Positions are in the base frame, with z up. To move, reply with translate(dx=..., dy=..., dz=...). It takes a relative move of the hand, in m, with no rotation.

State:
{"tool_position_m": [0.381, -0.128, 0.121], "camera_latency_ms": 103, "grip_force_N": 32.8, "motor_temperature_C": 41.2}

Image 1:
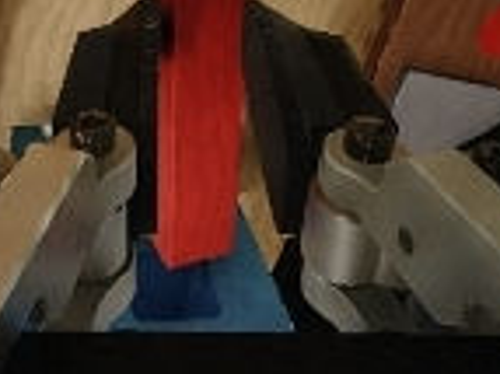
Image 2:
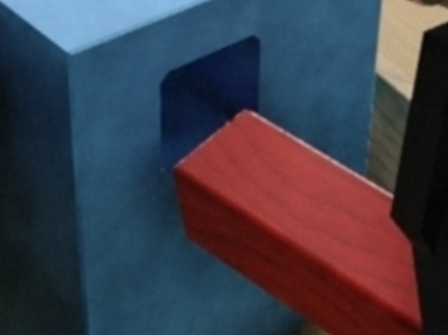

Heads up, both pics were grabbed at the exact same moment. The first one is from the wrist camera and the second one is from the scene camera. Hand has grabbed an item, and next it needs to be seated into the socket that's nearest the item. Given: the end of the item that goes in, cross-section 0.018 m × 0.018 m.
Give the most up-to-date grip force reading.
32.8 N
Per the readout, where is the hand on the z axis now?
0.121
